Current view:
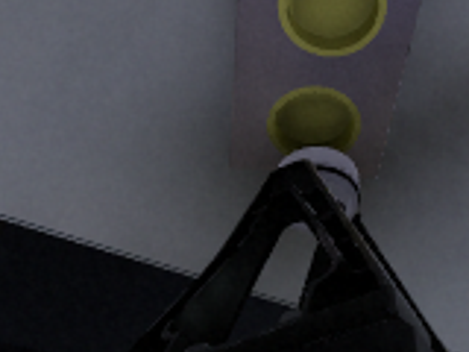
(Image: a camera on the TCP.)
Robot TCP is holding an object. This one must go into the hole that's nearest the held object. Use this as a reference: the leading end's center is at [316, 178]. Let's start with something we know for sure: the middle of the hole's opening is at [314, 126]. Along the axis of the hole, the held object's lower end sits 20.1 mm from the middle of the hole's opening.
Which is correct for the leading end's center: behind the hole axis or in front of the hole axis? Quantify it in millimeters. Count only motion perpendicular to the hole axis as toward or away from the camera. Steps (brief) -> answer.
Leading end at [316, 178], hole at [314, 126]
Gap along the axis ≈ 20.1 mm
Pushed straight in, it lands at [314, 141]
Its miss has a component of 14.6 px away from the viewer
Scale that way ≈ 2.3 px/mm
Offset = 14.6 / 2.3 = 6.3 mm
So: behind, 6.3 mm
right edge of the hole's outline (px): [354, 124]
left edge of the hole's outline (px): [273, 129]
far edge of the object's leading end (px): [318, 208]
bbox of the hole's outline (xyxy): [273, 92, 354, 158]
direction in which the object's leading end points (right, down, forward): [-0.06, -0.61, 0.79]
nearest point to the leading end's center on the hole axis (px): [316, 163]
